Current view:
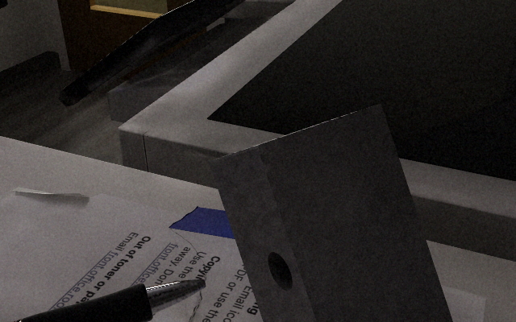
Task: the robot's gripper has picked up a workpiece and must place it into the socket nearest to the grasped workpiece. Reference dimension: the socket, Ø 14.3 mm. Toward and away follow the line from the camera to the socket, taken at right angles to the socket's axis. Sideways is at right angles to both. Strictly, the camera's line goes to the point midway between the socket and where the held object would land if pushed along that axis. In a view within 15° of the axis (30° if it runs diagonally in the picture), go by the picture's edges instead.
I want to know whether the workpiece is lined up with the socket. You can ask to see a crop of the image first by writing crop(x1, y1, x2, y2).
crop(20, 22, 320, 322)
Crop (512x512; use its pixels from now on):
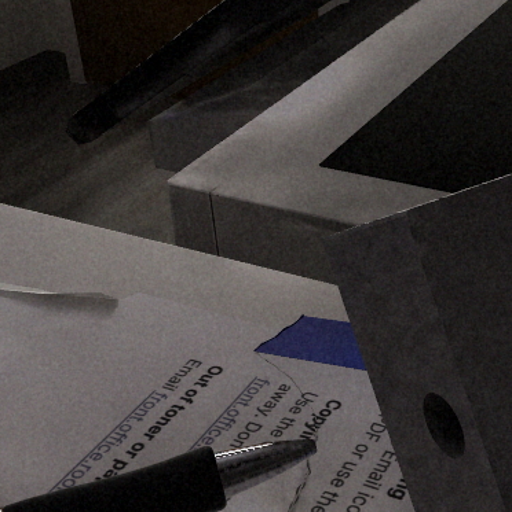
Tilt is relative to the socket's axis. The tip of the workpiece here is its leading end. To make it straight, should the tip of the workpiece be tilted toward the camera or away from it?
The tip should be tilted 12° away from the camera.
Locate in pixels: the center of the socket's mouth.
[443, 425]
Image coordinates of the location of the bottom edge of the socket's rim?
[458, 458]
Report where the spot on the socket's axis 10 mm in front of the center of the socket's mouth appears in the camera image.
[402, 445]
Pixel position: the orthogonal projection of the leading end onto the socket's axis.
[322, 484]
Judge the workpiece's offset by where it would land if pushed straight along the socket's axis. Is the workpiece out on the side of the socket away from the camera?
No
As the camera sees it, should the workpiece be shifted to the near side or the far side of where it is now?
the far side
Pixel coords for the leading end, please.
[315, 445]
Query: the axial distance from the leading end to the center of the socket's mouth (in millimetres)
28 mm
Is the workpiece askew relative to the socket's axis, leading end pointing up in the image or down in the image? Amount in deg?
Down, 7°
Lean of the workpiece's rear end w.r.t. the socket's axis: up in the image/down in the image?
Up
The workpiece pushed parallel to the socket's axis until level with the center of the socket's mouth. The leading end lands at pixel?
[438, 388]
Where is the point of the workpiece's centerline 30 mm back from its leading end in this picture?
[151, 497]
